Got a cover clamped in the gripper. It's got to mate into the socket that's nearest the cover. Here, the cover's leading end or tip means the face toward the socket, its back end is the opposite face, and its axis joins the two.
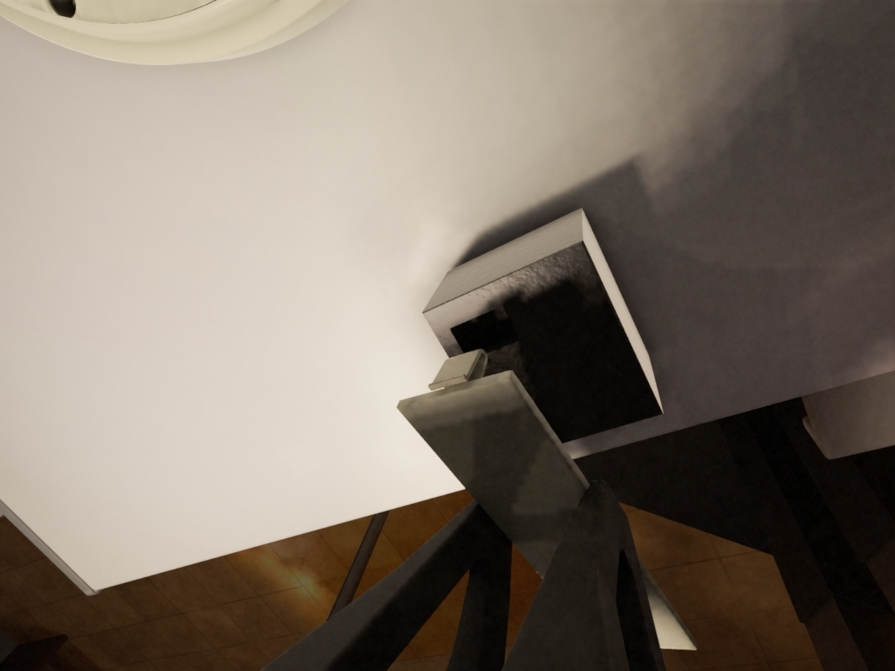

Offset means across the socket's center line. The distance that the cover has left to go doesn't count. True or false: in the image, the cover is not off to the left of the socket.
False
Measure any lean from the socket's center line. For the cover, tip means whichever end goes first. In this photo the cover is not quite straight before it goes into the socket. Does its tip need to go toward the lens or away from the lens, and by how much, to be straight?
Away from the lens, 14°
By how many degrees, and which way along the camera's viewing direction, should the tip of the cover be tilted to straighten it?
14° away from the camera
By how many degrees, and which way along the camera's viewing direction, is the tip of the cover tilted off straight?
14° toward the camera
